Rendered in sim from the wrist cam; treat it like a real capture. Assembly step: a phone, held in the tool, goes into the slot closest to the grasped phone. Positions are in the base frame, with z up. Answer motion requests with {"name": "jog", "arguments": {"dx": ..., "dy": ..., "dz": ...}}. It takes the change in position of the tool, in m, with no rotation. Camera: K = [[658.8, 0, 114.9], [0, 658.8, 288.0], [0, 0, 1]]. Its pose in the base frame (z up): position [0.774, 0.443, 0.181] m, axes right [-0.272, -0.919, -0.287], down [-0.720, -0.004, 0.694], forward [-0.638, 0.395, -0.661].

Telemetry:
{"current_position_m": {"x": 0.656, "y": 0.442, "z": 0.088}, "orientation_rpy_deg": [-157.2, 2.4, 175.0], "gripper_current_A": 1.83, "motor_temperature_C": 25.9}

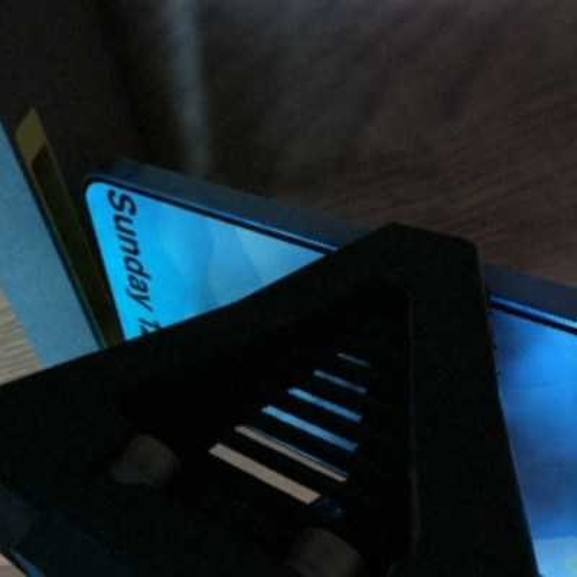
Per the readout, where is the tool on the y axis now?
0.442
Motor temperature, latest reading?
25.9 C
